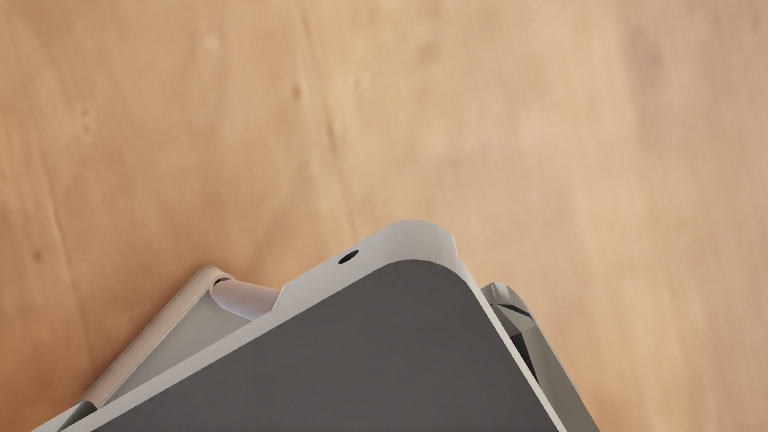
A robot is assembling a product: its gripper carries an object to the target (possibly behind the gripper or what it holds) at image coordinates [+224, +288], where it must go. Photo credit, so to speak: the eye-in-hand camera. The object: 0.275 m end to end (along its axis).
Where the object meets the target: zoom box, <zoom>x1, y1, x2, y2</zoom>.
<zoom>160, 240, 260, 340</zoom>
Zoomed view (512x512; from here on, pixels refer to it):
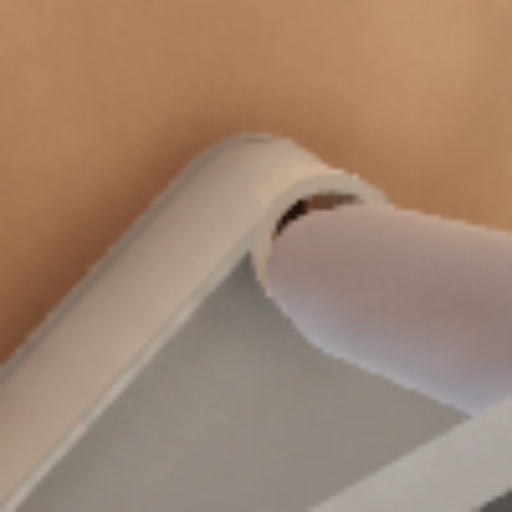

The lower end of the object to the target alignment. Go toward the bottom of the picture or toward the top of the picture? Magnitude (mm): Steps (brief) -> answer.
Leading end at [325, 268], target at [330, 247]
Gap along the axis ≈ 20.2 mm
Pushed straight in, it lands at [295, 253]
Its miss has a component of 5.3 px toward the bottom of the picture
Scale that way ≈ 8.94 px/mm
Offset = 5.3 / 8.94 = 0.6 mm
Answer: up, 0.6 mm

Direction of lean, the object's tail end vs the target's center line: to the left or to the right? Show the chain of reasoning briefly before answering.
Leading end at [325, 268]
50 mm back along its center line: [433, 303]
If it were straight, that would be at [415, 313]
The difference has a component of 18.7 px to the right
At about 10.7 px/mm, that's 18.7 / 10.7 = 1.7 mm
Its tail end leans asin(1.7 / 50) = 2° that way, so its leading end points to the left
Answer: right
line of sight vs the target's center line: 11°
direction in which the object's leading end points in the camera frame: [-0.41, 0.03, 0.91]
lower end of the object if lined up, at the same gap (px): [362, 261]
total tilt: 2°
